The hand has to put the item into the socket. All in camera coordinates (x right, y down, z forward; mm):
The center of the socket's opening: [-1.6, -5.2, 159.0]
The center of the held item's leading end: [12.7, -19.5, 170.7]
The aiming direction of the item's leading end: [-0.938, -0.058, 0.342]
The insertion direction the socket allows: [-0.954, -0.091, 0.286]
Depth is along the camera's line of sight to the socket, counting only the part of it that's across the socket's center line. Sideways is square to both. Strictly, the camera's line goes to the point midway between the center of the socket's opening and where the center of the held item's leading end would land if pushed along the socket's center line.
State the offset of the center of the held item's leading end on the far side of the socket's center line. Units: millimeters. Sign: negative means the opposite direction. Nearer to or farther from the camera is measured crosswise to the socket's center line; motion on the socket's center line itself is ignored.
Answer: +16

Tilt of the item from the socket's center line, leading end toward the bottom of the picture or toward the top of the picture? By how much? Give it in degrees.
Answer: Down, 2 degrees

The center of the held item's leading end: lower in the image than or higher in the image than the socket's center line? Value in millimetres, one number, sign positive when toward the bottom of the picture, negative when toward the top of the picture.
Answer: -14

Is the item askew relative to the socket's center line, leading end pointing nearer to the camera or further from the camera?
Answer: Further
